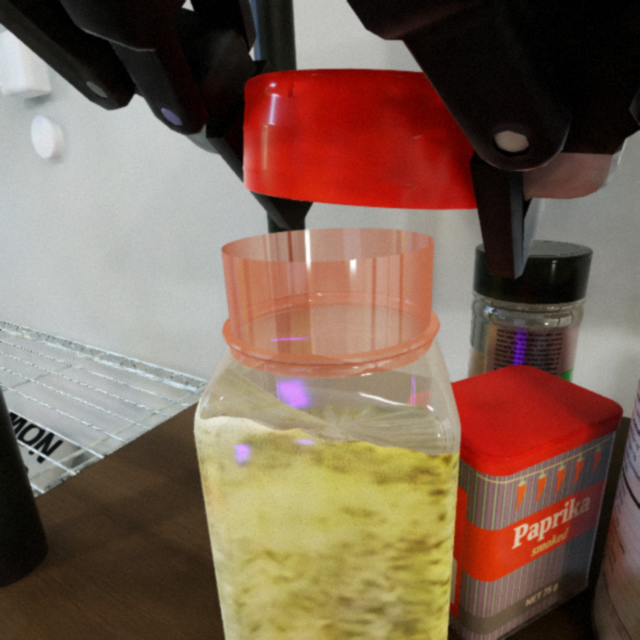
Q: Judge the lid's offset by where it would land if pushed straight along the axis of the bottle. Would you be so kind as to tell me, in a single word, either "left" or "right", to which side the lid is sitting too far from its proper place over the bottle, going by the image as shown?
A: right
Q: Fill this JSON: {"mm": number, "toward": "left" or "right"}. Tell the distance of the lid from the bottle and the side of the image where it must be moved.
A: {"mm": 10.1, "toward": "left"}
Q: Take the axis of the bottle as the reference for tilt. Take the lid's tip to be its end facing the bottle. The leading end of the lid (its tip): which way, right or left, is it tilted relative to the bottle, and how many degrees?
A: Left, 6°
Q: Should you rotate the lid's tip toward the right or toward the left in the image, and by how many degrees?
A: Toward the right, 6°
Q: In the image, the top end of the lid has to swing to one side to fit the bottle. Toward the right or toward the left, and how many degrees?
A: Toward the left, 6°
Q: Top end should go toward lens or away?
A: away
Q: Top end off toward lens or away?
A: toward
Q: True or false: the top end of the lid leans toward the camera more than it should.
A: True
